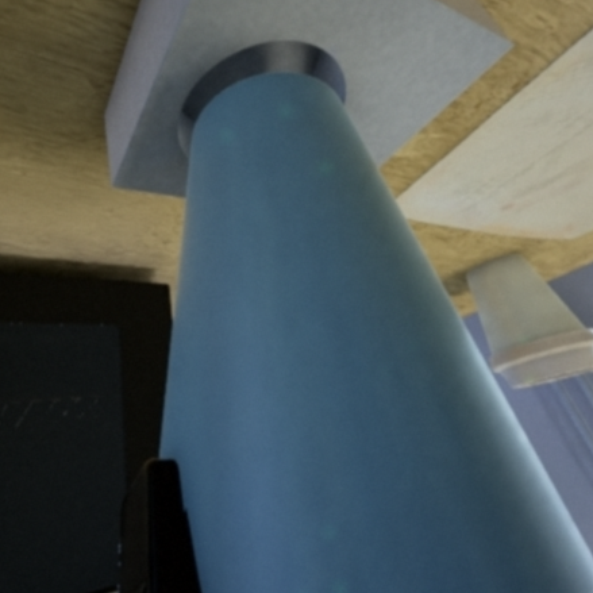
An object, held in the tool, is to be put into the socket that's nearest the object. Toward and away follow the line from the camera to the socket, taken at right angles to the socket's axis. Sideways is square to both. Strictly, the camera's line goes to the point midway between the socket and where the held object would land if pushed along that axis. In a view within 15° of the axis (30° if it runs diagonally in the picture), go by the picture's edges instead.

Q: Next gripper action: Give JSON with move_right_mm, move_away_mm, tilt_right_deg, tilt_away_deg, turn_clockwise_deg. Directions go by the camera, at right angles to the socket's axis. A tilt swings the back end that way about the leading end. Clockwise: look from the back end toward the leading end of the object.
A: {"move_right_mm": -0.2, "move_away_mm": 0.1, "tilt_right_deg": 6, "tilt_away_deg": 1, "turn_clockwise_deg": 0}
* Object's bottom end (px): (265, 133)
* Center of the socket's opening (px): (261, 121)
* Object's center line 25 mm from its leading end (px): (276, 190)
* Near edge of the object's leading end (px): (246, 75)
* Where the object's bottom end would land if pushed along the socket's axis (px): (261, 121)
